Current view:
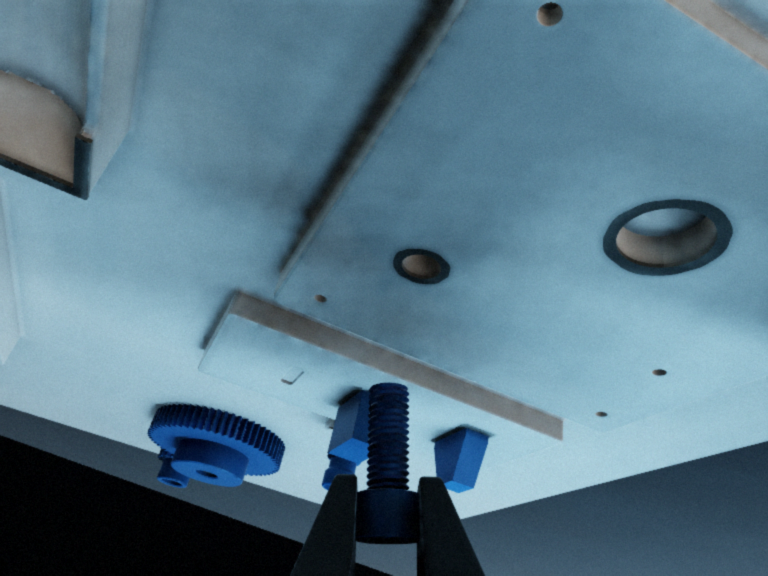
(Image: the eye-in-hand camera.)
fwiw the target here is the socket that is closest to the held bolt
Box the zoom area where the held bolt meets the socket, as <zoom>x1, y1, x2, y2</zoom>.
<zoom>170, 106, 640, 576</zoom>
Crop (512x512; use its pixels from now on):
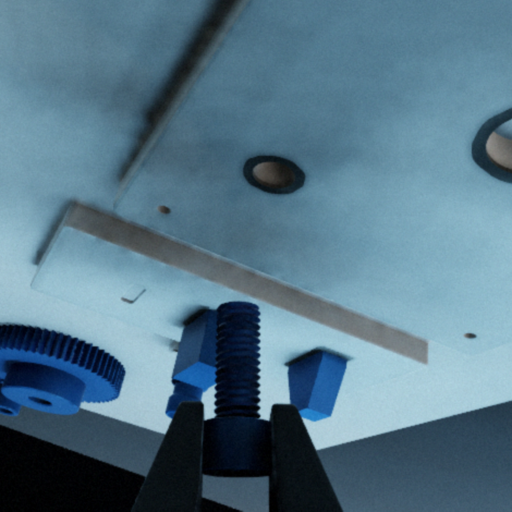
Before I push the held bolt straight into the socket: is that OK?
No. Swing the held bolt's tail end 10.0° left and 5.4° to the near side, pivoting on its leading end. Shift the held bolt 1.8 mm right and 2.2 mm to the near side. Then slide it straight in.
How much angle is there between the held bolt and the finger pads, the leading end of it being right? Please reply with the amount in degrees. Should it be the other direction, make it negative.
0.0
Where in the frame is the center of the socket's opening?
(273, 175)
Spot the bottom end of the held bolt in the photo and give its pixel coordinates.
(238, 308)
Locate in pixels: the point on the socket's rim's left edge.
(252, 171)
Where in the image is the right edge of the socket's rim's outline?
(295, 179)
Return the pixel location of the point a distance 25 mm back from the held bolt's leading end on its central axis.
(236, 455)
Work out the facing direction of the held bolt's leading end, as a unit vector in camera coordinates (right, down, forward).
[0.02, -0.88, 0.47]
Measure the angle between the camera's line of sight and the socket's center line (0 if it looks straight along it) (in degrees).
53.9°
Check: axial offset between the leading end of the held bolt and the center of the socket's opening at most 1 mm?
No
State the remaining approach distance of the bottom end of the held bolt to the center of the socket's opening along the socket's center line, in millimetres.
29.2 mm
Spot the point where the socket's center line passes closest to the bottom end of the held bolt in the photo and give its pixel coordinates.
(249, 305)
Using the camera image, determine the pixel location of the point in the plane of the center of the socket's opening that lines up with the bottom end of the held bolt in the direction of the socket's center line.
(264, 179)
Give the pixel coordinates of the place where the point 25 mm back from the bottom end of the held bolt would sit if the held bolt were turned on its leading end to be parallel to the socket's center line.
(210, 449)
